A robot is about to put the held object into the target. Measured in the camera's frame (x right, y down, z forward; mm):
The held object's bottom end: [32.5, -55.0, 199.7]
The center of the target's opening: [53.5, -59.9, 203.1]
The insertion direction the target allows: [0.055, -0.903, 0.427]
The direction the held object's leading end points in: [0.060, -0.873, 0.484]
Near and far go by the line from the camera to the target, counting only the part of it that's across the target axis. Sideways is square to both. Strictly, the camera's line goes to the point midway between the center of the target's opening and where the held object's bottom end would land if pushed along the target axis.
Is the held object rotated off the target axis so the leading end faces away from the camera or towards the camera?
away
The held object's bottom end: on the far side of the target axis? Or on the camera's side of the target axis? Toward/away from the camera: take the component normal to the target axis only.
camera's side
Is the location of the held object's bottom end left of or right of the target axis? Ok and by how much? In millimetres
left, 19.9 mm
